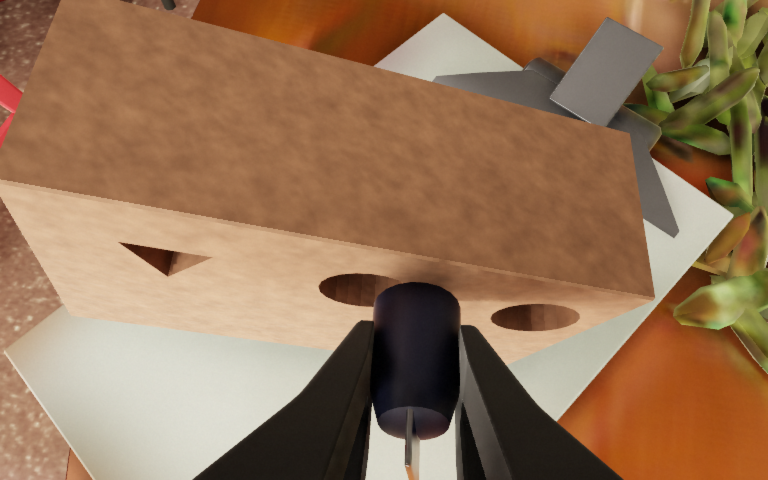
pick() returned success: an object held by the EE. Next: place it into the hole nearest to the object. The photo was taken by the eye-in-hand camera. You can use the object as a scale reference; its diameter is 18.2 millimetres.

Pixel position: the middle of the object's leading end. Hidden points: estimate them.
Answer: (416, 310)

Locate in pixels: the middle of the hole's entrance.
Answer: (365, 291)

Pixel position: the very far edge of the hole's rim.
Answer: (366, 306)

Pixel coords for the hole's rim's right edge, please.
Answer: (412, 293)

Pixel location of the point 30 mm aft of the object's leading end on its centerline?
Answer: (412, 446)

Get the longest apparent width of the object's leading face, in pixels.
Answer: 87 px

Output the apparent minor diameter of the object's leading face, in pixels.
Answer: 53 px

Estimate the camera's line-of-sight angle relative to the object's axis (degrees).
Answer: 53 degrees

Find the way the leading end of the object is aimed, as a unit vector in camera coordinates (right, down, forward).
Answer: [0.06, -0.72, 0.70]

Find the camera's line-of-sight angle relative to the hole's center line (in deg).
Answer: 70 degrees

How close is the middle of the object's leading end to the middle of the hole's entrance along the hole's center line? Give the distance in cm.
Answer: 0.38 cm

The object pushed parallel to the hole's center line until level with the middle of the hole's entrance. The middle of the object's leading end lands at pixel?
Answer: (417, 293)

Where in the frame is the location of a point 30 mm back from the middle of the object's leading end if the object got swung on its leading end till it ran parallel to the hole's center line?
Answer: (411, 461)

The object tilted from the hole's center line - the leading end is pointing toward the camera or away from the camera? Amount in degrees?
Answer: Away, 19 degrees

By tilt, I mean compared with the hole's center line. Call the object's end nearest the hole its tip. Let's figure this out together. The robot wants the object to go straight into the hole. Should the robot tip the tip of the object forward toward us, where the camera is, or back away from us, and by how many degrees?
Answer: Forward toward us, 19 degrees.

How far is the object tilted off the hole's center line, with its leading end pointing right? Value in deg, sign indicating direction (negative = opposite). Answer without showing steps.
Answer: 1

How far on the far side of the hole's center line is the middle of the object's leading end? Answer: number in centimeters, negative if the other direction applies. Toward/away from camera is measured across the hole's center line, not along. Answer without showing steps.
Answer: -0.06
